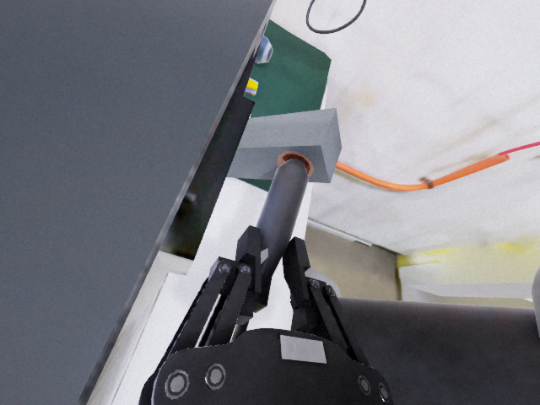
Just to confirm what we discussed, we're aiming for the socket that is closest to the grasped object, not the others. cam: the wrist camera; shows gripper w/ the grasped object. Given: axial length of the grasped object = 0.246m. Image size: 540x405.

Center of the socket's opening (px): (294, 165)
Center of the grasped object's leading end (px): (295, 165)
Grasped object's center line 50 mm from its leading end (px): (274, 227)
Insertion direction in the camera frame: [0.38, -0.79, 0.48]
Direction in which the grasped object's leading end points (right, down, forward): [0.31, -0.85, 0.42]
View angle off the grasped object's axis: 54°
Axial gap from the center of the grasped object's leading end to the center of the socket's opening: 6.9 mm
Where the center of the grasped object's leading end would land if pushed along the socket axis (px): (298, 158)
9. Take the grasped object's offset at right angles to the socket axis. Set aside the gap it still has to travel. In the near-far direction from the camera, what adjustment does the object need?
Move it farther from the camera.
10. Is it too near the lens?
Yes
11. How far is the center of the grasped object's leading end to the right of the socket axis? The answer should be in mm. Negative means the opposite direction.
0.3
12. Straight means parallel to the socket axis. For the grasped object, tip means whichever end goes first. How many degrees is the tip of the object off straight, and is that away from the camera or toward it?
4°, toward the camera
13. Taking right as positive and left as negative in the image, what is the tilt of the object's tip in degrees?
-5°
